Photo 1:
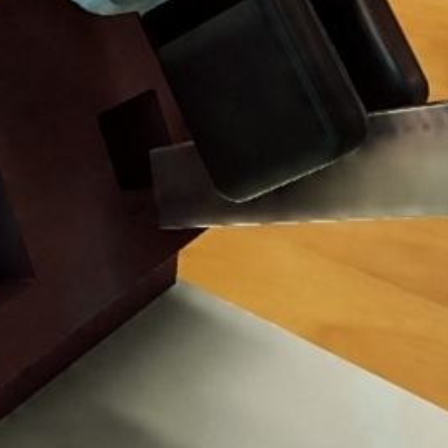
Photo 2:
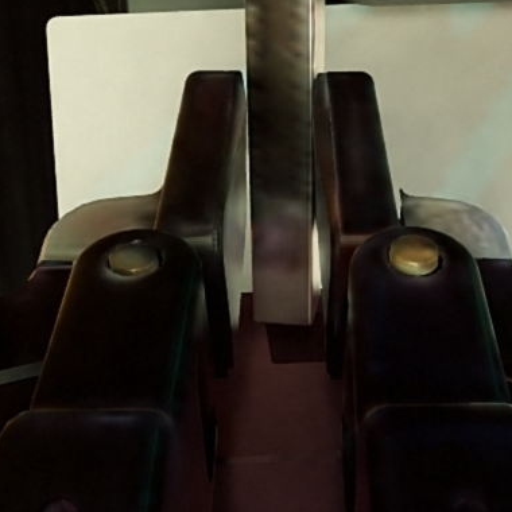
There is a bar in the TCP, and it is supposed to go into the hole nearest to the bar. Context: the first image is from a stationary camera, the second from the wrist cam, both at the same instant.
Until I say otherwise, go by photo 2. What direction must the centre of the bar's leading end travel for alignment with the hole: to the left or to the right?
right
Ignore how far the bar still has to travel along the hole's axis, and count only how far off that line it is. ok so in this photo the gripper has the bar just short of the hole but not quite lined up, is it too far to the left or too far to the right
too far to the left
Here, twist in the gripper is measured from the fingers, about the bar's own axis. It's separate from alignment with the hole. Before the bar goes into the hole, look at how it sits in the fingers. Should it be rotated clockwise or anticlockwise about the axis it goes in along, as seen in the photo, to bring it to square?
It should be rotated anticlockwise.
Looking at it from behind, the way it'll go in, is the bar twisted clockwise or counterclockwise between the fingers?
clockwise
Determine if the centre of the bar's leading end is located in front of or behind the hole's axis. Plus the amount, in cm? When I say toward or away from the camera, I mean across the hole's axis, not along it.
0.60 cm behind
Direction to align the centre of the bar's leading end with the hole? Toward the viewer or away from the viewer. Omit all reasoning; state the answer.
toward
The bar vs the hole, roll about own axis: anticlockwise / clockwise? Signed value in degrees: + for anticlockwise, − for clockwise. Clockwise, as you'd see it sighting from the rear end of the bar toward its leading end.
-14
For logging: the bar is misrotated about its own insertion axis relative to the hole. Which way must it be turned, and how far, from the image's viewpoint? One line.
counterclockwise 14 degrees
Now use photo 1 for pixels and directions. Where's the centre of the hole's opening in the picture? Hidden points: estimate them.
(142, 150)
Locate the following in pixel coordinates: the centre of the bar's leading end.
(173, 184)
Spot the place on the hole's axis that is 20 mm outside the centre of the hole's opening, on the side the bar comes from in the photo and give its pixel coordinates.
(249, 136)
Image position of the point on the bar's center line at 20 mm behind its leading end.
(281, 173)
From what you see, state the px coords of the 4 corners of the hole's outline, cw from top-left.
(95, 115), (154, 86), (185, 182), (130, 219)
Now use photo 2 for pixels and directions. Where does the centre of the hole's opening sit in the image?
(307, 336)
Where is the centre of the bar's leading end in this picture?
(287, 309)
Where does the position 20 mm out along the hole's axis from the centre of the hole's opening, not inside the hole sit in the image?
(308, 211)
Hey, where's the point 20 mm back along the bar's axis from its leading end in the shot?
(287, 187)
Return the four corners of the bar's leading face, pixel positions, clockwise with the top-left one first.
(264, 291), (320, 295), (312, 328), (252, 324)
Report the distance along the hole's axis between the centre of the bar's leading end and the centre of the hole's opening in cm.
0.14 cm
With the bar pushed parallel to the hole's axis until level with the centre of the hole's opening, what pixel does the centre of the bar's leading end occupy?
(287, 317)
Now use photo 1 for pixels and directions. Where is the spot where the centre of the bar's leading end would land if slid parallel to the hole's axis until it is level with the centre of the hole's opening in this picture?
(166, 184)
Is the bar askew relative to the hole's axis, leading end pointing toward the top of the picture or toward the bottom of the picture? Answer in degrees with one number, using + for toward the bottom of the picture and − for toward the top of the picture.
0
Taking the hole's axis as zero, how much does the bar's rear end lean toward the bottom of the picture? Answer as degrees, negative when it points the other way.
0
